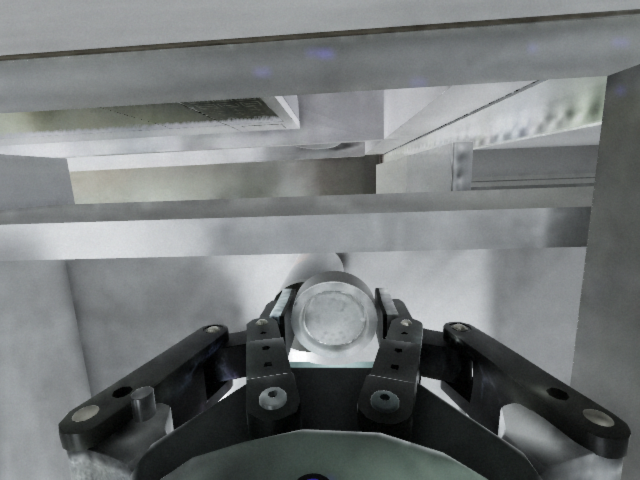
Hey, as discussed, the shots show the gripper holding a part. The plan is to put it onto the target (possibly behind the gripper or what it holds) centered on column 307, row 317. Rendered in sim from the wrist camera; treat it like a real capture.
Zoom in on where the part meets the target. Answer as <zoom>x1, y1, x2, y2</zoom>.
<zoom>230, 170, 460, 400</zoom>
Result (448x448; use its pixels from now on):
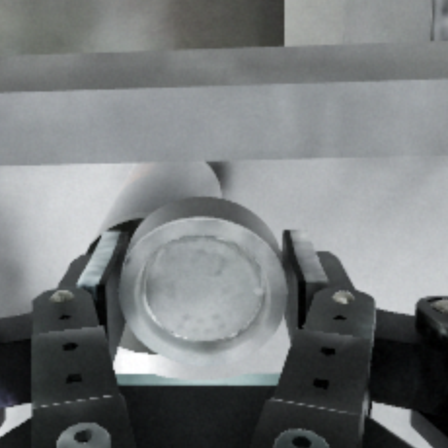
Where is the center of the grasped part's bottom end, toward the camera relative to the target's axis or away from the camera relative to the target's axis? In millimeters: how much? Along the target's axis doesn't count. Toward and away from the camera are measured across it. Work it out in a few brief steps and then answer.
Leading end at [203, 268], target at [150, 287]
Gap along the axis ≈ 8.9 mm
Pushed straight on, it lands at [204, 255]
Its miss has a component of 38.6 px toward the camera
Scale that way ≈ 3.42 px/mm
Offset = 38.6 / 3.42 = 11.3 mm
So: toward, 11.3 mm
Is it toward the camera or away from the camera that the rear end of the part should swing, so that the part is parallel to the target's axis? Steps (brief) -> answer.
Leading end at [203, 268]
10 mm back along its center line: [203, 289]
If it were straight, that would be at [203, 285]
The difference has a component of 4.5 px away from the camera
At about 3.85 px/mm, that's 4.5 / 3.85 = 1.2 mm
Its rear end leans asin(1.2 / 10) = 7° that way, so its leading end points toward the camera
So: toward
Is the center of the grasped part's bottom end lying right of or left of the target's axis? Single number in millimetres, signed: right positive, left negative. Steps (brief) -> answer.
Leading end at [203, 268], target at [150, 287]
Gap along the axis ≈ 8.9 mm
Pushed straight on, it lands at [204, 255]
Its miss has a component of 49.5 px right
Scale that way ≈ 3.65 px/mm
Offset = 49.5 / 3.65 = 13.6 mm
So: 13.6
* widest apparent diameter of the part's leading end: 157 px
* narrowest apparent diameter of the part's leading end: 138 px
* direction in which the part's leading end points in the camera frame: [0.06, -0.31, 0.95]
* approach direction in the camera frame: [0.05, -0.19, 0.98]
